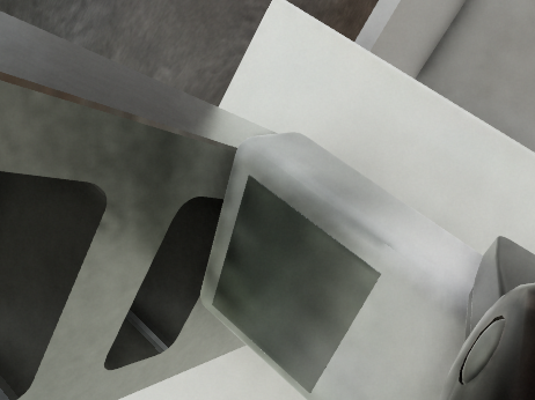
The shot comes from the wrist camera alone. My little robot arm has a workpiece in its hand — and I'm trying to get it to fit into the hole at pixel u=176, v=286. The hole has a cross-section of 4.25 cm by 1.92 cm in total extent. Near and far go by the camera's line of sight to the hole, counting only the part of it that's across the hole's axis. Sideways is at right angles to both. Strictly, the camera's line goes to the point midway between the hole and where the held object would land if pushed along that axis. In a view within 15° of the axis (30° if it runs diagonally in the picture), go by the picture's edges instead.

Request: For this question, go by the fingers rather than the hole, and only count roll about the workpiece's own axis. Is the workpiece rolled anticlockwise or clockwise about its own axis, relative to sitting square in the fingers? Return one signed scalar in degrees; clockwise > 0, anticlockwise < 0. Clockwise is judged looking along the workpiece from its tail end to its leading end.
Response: -9

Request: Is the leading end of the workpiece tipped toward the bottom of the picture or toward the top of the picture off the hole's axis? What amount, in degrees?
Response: 0 degrees

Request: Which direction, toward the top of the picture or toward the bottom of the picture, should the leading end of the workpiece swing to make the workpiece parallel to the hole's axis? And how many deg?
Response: 0 degrees

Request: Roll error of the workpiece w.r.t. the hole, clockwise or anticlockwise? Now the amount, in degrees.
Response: Anticlockwise, 19 degrees

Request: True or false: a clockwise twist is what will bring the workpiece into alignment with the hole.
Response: True

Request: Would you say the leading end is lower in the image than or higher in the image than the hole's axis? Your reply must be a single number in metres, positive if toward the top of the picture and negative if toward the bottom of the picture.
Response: +0.0193

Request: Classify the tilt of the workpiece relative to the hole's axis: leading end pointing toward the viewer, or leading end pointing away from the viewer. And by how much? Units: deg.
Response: 0 degrees

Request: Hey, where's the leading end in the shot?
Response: (241, 218)

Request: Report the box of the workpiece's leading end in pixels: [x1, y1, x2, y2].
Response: [193, 127, 294, 298]

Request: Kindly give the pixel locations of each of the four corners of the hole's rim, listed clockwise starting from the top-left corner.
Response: (184, 194), (250, 202), (170, 350), (97, 375)

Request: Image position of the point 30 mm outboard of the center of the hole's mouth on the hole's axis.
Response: (281, 383)

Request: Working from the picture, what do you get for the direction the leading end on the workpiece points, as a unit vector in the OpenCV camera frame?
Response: [-0.76, -0.59, 0.27]

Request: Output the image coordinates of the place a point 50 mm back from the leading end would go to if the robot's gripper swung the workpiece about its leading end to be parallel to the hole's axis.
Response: (437, 375)

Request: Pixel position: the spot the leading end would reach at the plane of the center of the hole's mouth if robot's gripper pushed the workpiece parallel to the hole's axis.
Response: (237, 215)
